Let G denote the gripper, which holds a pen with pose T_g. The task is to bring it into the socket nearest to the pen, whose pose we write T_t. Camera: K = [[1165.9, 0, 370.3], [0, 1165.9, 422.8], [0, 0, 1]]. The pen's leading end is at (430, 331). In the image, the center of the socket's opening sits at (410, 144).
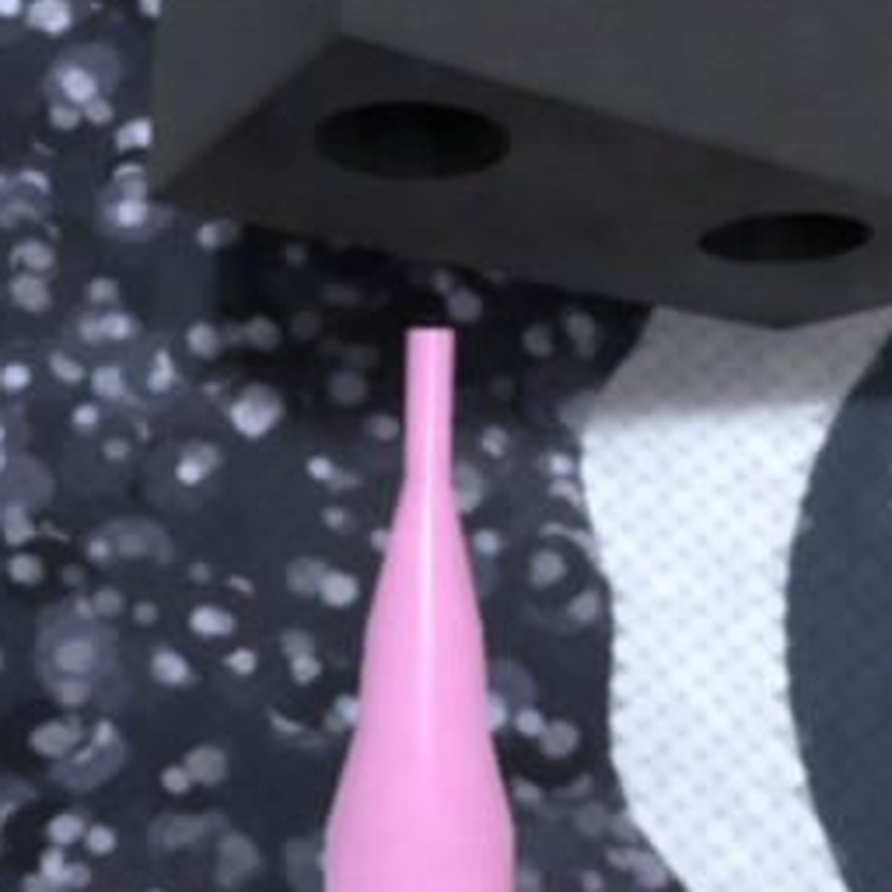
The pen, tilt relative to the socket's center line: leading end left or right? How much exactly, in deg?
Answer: left, 1°
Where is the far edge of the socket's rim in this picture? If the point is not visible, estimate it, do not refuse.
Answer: (410, 180)
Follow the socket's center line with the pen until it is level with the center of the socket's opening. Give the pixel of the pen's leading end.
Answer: (437, 125)
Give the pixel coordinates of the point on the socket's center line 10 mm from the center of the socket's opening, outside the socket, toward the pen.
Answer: (405, 292)
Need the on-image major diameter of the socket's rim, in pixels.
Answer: 201 px
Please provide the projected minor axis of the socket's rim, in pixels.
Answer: 78 px
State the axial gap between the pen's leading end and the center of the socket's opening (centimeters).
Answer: 1.33 cm
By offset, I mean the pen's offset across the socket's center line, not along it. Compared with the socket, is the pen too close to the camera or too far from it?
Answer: Too close
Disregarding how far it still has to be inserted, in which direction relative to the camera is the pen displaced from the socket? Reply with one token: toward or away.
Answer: toward
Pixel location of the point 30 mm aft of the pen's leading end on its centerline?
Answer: (420, 830)
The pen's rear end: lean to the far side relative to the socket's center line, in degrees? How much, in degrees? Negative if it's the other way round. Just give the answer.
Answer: 6
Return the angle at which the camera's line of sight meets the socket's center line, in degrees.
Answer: 68°
